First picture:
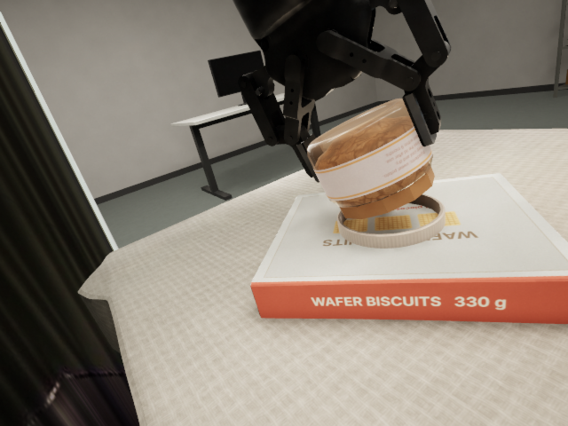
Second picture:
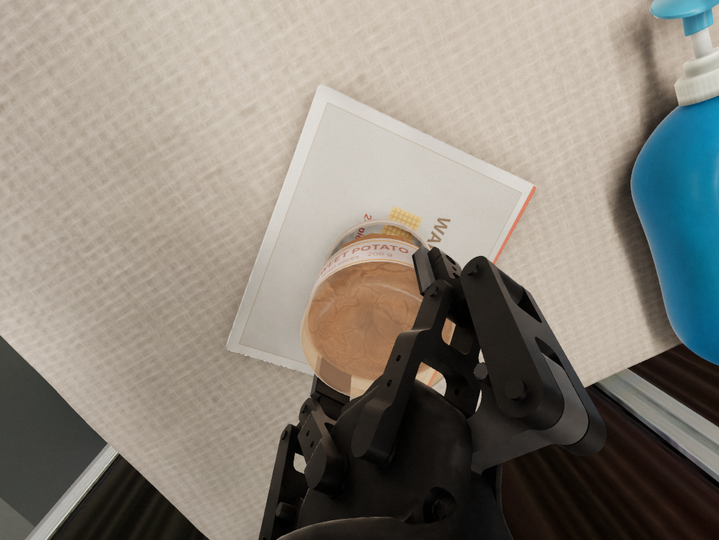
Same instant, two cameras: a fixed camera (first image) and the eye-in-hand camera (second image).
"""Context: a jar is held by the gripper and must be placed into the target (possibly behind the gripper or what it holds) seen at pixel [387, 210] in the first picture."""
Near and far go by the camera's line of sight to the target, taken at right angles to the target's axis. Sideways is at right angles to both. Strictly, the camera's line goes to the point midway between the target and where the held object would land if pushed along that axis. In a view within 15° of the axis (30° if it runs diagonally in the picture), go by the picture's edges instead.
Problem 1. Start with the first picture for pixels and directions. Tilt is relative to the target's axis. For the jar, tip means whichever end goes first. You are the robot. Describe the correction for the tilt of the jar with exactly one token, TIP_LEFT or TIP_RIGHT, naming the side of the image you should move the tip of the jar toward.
TIP_LEFT

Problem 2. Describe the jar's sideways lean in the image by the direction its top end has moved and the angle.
Left, 16°

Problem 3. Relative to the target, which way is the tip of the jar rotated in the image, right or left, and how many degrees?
Right, 16 degrees

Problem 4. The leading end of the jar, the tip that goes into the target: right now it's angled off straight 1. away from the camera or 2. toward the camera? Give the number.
2

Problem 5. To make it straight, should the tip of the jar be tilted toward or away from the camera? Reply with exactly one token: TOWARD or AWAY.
AWAY
